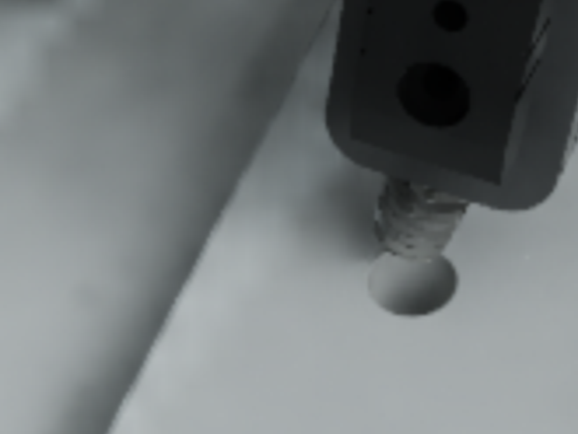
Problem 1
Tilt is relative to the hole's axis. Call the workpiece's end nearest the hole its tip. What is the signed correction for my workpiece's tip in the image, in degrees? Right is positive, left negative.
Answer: 22.2°
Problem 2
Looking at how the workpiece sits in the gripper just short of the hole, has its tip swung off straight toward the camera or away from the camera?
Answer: Its tip has swung 7.1° toward the camera.
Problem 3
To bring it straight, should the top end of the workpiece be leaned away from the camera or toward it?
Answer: Lean it 7.1 degrees toward the camera.
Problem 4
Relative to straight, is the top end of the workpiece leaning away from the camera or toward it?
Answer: It leans 7.1 degrees away from the camera.
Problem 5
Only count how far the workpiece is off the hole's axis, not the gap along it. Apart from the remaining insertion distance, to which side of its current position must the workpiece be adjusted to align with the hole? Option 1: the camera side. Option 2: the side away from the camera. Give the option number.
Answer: 1
